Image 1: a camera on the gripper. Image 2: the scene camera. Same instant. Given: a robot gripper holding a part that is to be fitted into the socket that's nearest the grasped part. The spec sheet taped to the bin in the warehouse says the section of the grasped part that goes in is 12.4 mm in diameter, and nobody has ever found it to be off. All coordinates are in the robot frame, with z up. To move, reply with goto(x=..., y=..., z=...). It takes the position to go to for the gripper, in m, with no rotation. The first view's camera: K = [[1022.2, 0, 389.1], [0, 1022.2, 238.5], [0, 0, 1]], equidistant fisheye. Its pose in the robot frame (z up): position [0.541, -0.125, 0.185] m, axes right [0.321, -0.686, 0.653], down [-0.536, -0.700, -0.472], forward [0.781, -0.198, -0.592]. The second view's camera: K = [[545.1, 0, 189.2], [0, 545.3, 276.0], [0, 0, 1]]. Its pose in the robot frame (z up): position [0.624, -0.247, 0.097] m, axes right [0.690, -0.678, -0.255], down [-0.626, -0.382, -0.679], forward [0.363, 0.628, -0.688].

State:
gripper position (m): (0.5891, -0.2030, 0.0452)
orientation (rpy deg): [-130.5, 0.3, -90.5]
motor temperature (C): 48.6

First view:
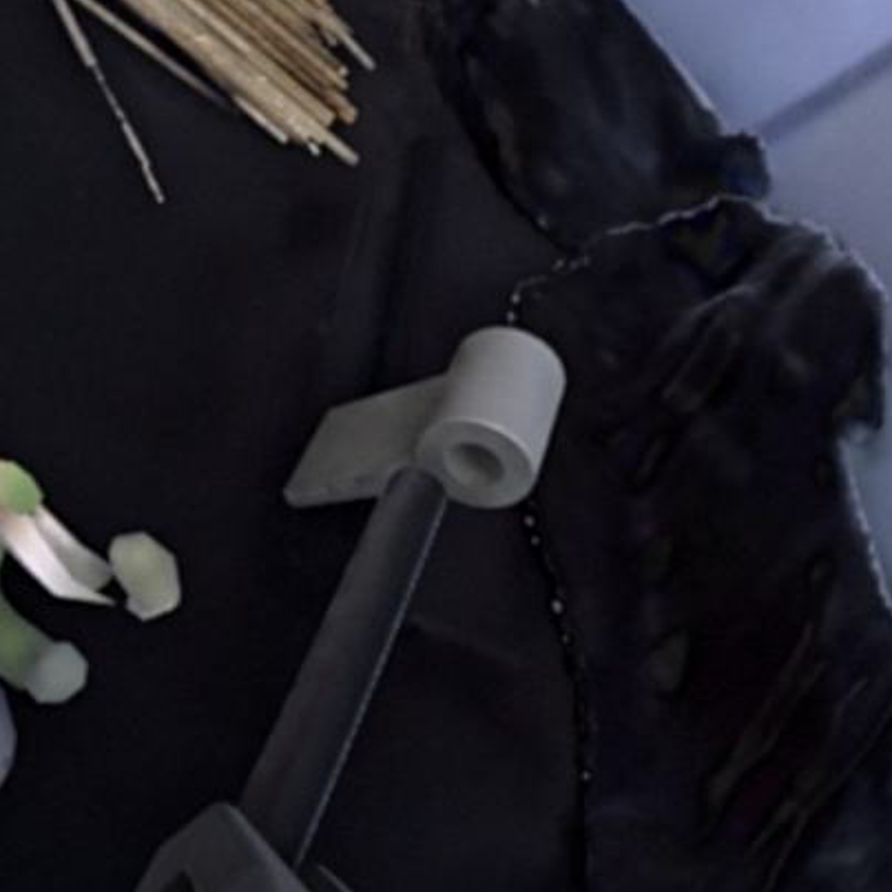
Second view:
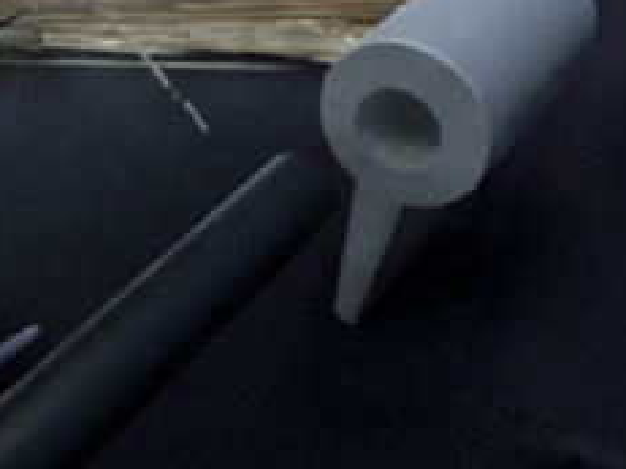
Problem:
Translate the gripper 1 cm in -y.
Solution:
goto(x=0.5891, y=-0.2130, z=0.0452)
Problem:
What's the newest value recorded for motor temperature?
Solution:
48.6 C
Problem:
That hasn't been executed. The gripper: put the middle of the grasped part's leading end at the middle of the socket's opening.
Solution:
goto(x=0.6006, y=-0.2106, z=0.0498)
